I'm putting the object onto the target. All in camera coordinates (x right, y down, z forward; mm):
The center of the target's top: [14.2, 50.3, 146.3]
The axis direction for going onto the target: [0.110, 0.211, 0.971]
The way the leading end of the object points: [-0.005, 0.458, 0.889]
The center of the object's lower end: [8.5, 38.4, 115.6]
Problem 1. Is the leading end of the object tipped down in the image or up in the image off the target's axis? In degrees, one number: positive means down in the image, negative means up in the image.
15.0

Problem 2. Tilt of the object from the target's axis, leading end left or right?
Left

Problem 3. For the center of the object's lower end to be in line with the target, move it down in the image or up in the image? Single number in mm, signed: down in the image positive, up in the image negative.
5

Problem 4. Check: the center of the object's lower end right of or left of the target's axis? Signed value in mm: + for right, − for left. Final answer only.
-2
